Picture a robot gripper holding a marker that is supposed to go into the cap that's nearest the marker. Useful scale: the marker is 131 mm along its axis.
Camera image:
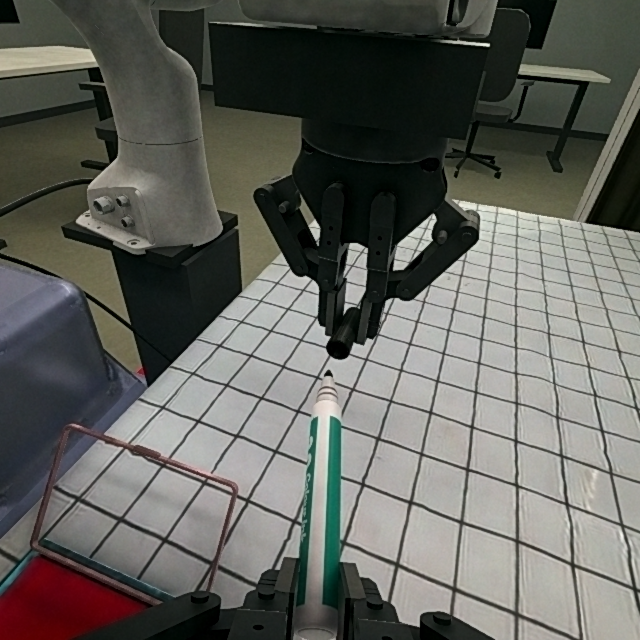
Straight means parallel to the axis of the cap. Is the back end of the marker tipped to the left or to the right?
right

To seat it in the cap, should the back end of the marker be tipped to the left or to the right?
left

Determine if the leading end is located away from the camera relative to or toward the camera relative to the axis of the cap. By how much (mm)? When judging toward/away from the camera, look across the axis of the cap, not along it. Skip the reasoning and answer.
Toward, 2.3 mm
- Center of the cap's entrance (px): (337, 350)
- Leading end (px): (328, 370)
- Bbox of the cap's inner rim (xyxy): [328, 342, 347, 358]
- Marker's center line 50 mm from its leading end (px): (325, 439)
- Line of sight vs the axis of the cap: 42°
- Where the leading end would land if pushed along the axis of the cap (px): (339, 348)
